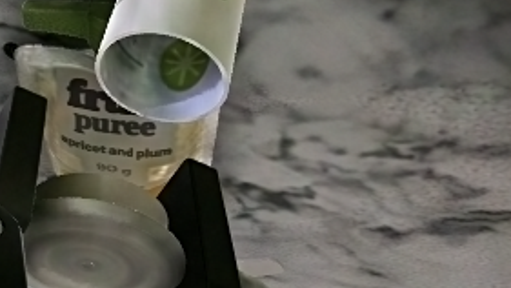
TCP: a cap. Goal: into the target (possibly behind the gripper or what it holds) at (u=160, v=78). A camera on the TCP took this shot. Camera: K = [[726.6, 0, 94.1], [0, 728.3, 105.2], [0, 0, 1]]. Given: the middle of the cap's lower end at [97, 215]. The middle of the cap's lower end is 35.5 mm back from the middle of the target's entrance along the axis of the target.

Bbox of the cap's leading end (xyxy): [27, 173, 168, 252]
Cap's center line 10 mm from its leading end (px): [89, 261]
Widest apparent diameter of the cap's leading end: 142 px
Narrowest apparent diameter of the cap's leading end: 77 px
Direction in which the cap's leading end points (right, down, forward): [0.15, -0.74, 0.65]
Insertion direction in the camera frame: [0.25, -0.76, 0.60]
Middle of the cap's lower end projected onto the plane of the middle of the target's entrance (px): [136, 79]
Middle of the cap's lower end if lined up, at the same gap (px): [124, 216]

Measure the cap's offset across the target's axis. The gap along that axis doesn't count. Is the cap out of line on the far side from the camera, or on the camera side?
On the far side from the camera, 2.5 mm.

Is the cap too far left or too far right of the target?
left

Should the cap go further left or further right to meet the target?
right

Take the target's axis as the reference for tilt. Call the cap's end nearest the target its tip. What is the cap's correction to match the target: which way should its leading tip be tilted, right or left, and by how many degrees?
Right, 6 degrees

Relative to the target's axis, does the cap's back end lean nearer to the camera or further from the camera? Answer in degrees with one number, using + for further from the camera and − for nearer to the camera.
-4
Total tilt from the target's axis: 7 deg
